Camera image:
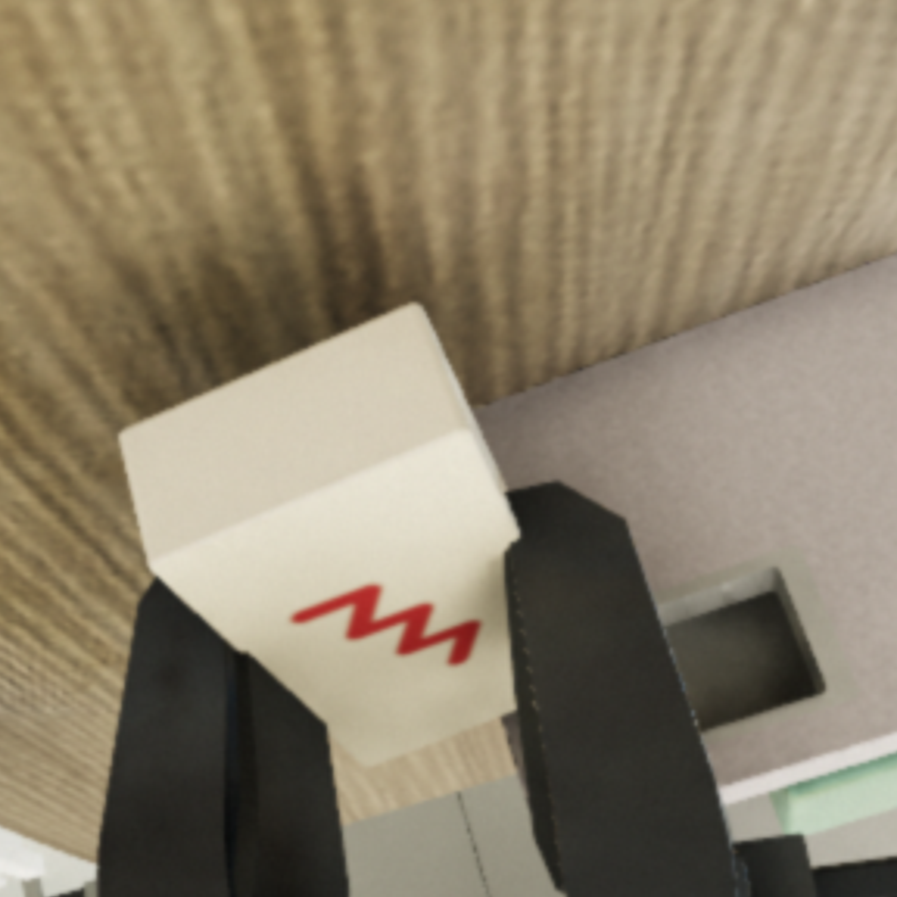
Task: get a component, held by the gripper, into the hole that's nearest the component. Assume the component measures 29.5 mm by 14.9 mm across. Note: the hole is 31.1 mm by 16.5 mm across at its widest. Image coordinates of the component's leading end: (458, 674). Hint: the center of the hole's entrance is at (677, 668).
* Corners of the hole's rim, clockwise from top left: (535, 646), (777, 564), (828, 691), (575, 772)
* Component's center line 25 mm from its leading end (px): (403, 594)
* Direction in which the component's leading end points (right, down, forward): [0.27, 0.40, 0.87]
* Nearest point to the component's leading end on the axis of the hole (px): (675, 663)
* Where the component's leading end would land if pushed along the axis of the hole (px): (463, 678)
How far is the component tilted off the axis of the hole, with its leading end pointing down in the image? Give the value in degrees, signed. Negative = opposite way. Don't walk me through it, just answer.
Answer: 7.7
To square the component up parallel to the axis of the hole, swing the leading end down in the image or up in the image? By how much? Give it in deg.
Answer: 7.7 degrees up
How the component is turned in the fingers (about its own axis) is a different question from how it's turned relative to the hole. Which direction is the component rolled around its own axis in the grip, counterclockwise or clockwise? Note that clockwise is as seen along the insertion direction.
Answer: Counterclockwise
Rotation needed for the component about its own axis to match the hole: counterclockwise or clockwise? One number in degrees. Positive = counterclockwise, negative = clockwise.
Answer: -3.7
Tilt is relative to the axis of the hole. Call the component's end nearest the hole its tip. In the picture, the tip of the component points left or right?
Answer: right
